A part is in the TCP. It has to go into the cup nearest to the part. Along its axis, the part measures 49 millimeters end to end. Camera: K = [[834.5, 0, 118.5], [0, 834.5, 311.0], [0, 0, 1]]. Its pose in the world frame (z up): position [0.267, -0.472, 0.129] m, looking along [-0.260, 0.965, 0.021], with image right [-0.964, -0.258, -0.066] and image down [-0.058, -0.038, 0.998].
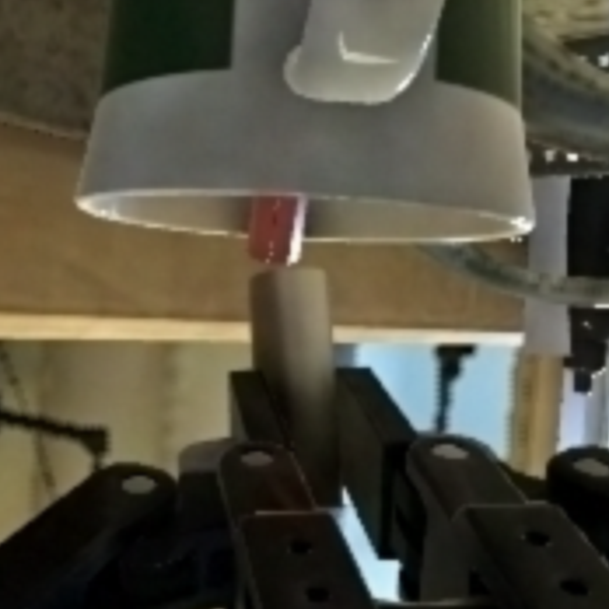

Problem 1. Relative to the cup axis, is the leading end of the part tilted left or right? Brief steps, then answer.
Leading end at (287, 274)
30 mm back along its center line: (297, 416)
If it were straight, that would be at (277, 415)
The difference has a component of 20.1 px right
At about 4.87 px/mm, that's 20.1 / 4.87 = 4.1 mm
Its tail end leans asin(4.1 / 30) = 8° that way, so its leading end points left
Answer: left
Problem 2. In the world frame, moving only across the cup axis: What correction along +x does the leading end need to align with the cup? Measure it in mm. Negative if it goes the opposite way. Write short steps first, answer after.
Move right ≈ 0.2 mm, along [-0.90, -0.44, 0.00]
Move to the far side ≈ 0.3 mm, along [-0.44, 0.90, 0.00]
x: 0.2 × -0.9 + 0.3 × -0.44 = -0.3 mm
Answer: -0.3
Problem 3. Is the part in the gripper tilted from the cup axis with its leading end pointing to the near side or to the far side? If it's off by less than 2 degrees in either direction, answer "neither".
far side
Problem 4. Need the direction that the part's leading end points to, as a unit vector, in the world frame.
[0.05, 0.21, -0.98]
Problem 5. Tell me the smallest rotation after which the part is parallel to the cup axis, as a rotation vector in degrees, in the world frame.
[-12, 3, 0]
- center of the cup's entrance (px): (291, 220)
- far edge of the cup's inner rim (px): (290, 237)
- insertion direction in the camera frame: [0.07, -1.00, -0.02]
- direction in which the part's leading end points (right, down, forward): [-0.04, -0.98, 0.17]
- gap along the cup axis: 11.4 mm
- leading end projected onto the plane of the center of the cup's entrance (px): (290, 220)
